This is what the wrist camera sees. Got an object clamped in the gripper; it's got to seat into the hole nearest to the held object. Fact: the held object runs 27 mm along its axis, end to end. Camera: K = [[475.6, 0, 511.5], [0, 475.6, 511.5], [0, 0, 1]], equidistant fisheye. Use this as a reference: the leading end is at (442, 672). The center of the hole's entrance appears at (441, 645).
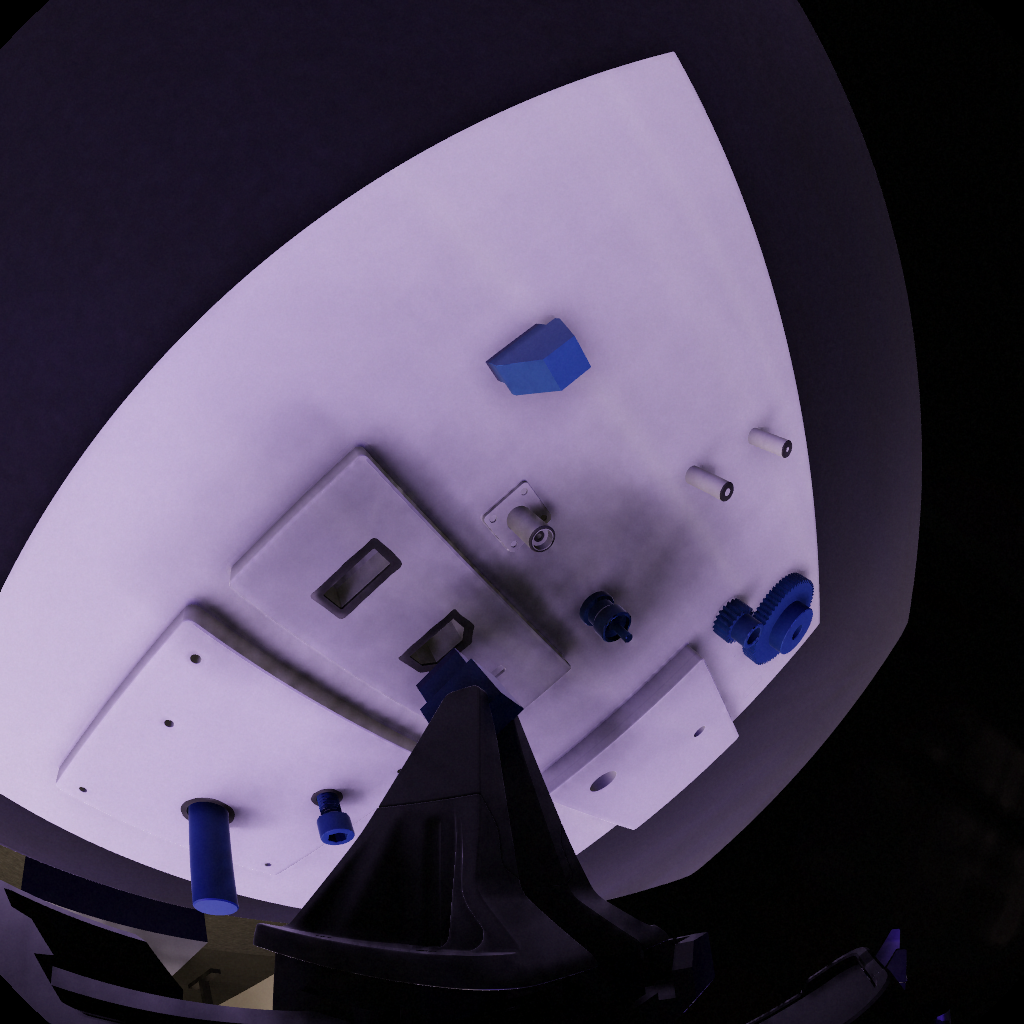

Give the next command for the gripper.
Swing the object's rear end 6.4° left and 2.4° to the far side, pivoting on its leading end. Shift the object 3.4 mm right and 2.5 mm to the near side. Then push it straight in.
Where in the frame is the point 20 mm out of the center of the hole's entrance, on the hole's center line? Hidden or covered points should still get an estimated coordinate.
(464, 687)
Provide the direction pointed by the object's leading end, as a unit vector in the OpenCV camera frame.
[-0.52, -0.31, 0.80]
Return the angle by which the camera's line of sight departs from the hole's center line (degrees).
43.3
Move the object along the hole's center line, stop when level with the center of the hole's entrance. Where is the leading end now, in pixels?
(433, 655)
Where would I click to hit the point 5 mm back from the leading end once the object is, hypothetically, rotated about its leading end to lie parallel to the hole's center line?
(448, 683)
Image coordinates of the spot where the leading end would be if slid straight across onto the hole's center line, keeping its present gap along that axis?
(450, 662)
